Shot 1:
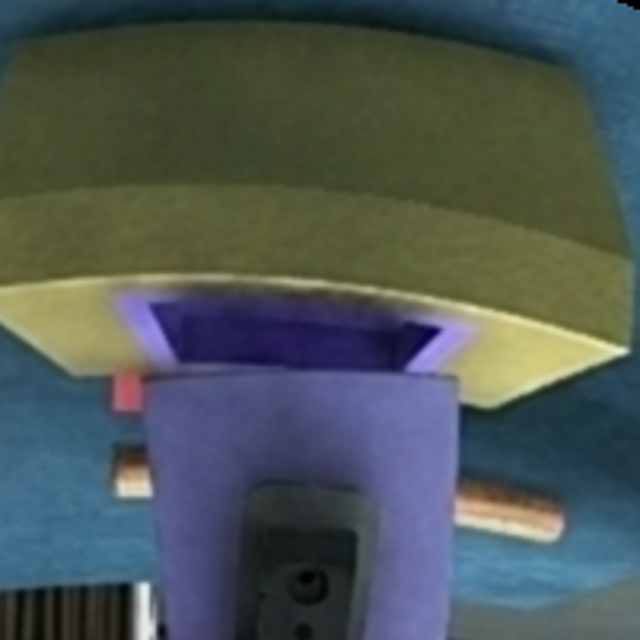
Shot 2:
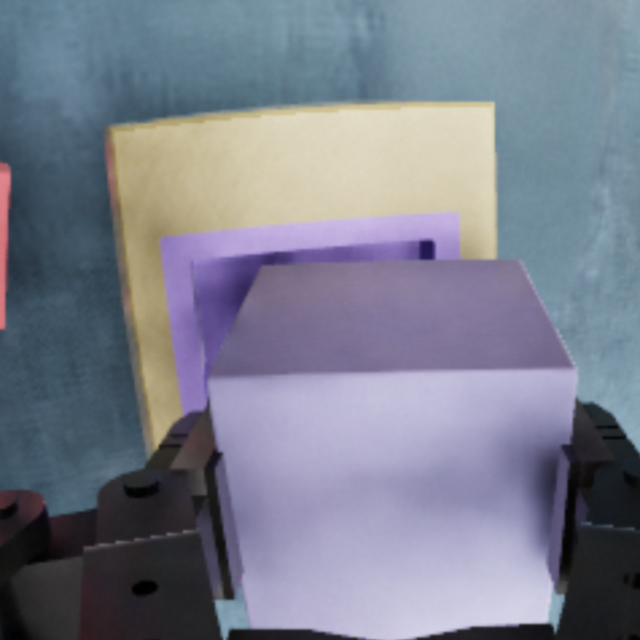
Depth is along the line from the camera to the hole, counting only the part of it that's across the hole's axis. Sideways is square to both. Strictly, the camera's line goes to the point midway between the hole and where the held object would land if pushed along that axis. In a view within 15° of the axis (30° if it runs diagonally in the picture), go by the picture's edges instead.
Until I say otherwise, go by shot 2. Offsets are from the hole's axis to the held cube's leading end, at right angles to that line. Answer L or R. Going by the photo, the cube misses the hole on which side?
R
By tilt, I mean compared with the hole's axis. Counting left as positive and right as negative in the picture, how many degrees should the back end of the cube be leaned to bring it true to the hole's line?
-13°
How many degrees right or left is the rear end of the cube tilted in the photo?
13° left.
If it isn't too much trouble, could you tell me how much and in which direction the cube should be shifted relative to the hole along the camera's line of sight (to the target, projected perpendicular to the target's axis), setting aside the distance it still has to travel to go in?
6 mm toward the camera
